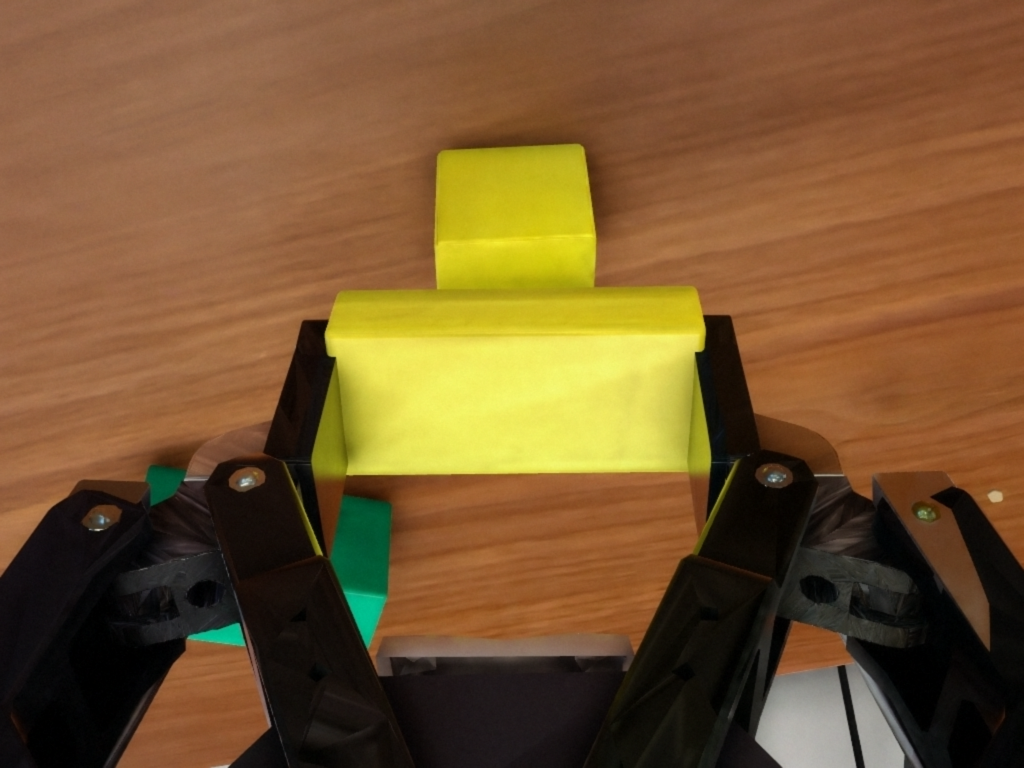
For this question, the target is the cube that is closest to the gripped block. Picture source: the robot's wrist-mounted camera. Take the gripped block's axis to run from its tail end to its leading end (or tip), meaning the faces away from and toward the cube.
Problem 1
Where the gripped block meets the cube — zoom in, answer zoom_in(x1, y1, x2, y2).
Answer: zoom_in(160, 60, 750, 650)
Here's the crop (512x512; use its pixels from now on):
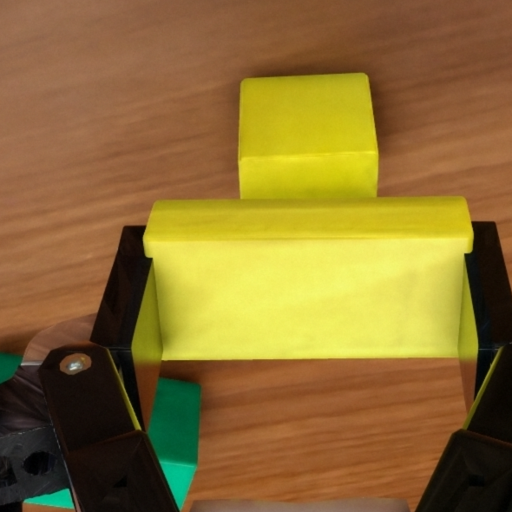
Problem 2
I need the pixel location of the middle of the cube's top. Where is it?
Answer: (308, 209)
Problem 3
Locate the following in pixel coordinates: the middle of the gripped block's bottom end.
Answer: (310, 259)
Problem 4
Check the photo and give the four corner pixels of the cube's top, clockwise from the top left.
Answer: (233, 157), (379, 150), (376, 257), (244, 263)
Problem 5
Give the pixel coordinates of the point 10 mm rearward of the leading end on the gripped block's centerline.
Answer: (310, 286)
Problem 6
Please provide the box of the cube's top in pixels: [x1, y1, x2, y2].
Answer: [233, 150, 379, 263]
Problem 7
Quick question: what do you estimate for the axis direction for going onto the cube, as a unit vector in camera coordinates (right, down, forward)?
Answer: [-0.04, -0.69, 0.72]
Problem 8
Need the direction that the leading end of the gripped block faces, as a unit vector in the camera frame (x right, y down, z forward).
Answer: [0.02, -0.54, 0.84]
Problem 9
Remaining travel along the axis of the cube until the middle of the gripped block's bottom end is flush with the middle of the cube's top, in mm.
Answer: 16 mm
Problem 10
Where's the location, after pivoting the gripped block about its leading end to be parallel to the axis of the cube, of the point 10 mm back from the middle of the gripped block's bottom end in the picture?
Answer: (312, 294)
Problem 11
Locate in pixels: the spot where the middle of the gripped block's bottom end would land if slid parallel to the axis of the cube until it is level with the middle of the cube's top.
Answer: (307, 209)
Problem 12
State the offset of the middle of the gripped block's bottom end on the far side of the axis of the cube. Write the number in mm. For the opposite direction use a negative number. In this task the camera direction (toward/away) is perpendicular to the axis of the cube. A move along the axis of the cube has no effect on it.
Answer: 0
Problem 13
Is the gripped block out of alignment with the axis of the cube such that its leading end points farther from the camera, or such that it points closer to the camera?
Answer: farther
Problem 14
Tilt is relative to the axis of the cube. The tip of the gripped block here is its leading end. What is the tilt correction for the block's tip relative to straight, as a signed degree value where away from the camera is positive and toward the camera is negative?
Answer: -11.3°
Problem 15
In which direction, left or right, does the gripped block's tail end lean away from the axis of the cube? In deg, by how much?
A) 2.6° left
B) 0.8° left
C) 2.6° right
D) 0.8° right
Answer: A
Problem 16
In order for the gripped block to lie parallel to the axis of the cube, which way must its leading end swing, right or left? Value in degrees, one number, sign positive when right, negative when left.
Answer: -2.6
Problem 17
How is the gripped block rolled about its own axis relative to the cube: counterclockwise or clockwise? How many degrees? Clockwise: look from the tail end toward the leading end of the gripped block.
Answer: 0.5° clockwise
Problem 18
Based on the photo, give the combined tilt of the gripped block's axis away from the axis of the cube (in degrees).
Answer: 11.6
